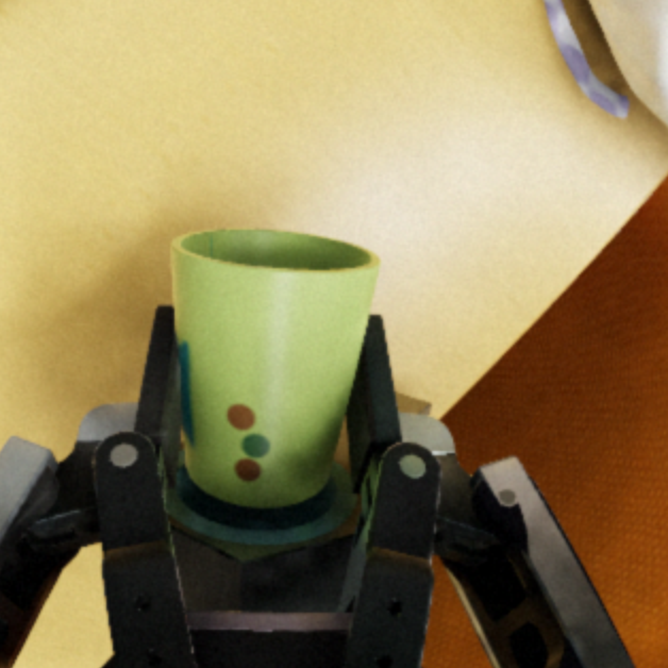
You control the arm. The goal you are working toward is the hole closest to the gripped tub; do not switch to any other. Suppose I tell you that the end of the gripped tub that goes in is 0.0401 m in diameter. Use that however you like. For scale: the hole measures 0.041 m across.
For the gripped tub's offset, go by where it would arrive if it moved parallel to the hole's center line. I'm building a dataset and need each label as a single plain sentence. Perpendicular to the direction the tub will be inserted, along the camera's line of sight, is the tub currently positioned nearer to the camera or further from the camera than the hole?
It is positioned further from the camera.

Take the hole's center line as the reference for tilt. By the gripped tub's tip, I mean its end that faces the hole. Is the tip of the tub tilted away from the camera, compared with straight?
Yes
